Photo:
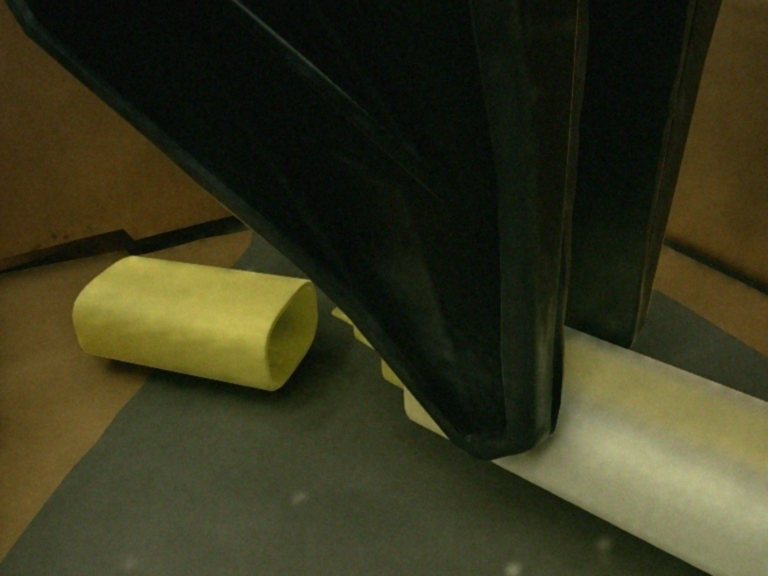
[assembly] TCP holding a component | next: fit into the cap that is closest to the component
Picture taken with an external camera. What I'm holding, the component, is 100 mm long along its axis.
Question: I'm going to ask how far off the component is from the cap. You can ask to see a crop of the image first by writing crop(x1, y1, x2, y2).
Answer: crop(130, 140, 470, 480)
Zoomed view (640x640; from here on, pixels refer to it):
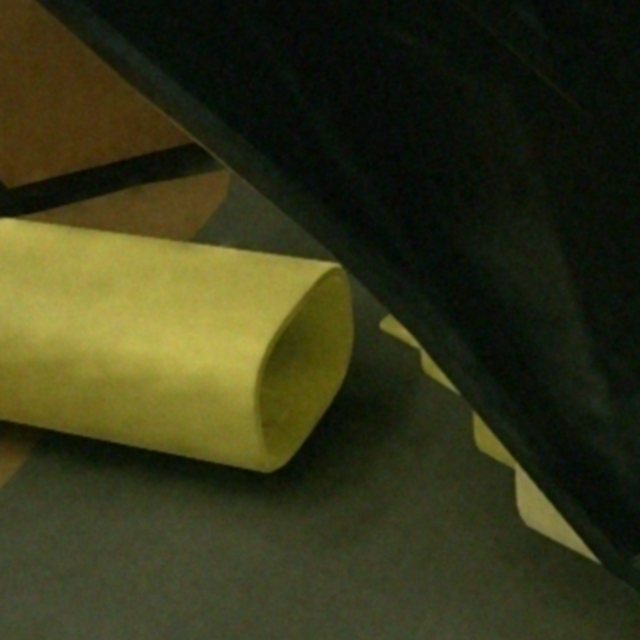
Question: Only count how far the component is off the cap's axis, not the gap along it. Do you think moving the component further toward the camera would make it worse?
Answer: Yes
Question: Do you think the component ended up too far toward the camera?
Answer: Yes
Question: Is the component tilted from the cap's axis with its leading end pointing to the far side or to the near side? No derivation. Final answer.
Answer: far side
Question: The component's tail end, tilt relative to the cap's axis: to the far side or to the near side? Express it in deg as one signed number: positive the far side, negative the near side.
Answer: -17
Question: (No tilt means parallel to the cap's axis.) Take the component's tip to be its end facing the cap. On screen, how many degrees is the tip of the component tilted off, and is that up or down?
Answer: 13°, up
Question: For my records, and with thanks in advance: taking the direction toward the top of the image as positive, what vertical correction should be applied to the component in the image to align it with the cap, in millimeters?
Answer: -6.1 mm
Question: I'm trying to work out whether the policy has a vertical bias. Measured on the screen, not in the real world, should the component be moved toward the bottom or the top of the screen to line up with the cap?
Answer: Bottom
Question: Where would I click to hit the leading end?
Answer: (396, 315)
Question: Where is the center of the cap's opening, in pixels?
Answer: (307, 365)
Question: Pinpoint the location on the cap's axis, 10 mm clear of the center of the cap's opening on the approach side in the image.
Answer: (400, 380)
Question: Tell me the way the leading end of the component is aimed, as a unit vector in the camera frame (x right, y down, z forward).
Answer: [-0.77, -0.31, 0.55]
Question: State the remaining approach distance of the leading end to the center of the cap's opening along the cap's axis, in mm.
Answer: 11.7 mm
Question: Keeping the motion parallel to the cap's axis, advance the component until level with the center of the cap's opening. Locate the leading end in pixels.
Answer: (281, 297)
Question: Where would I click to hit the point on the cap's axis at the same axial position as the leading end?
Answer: (416, 383)
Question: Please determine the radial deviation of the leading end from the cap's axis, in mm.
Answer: 10.9 mm
